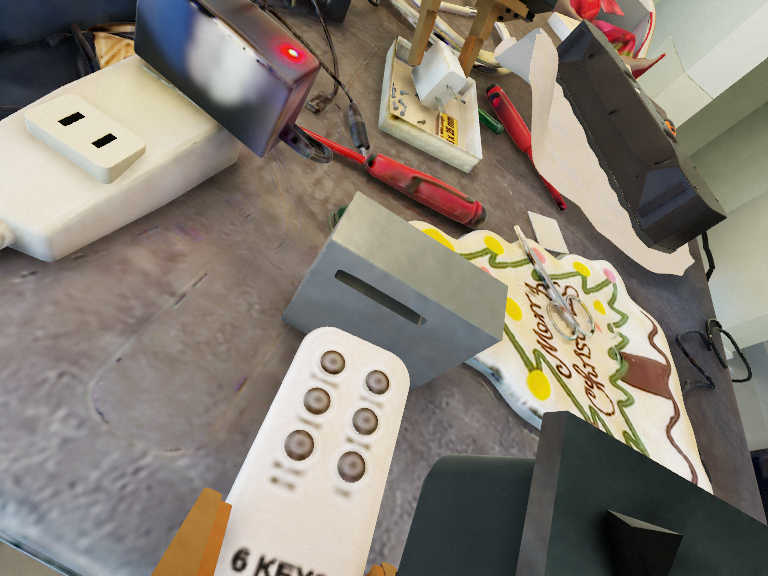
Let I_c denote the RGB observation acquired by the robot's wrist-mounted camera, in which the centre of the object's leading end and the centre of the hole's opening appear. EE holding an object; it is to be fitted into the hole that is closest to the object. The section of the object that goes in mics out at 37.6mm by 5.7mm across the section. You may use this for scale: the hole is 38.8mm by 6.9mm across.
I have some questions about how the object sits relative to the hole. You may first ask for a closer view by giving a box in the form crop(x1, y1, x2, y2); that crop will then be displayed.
crop(130, 166, 540, 576)
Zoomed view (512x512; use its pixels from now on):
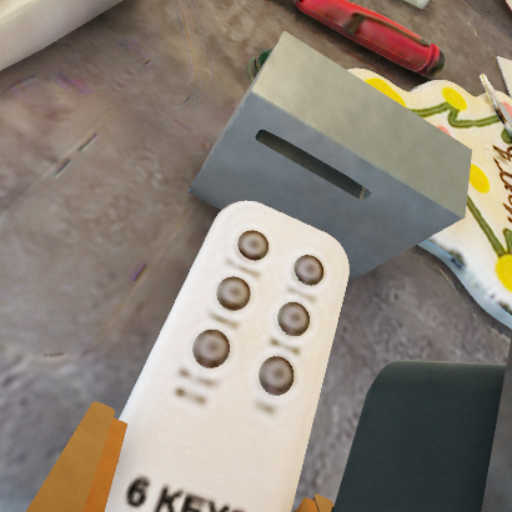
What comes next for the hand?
Twist the object 6.7° clockwise, as seen from its back end. Then guide it straight in.
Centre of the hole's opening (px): (314, 165)
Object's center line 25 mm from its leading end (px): (261, 306)
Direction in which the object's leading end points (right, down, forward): [0.26, -0.73, 0.63]
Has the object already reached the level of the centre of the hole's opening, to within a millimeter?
No
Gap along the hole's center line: 20.5 mm
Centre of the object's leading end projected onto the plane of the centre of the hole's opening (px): (313, 164)
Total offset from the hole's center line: 0.6 mm
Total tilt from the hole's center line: 0.7°
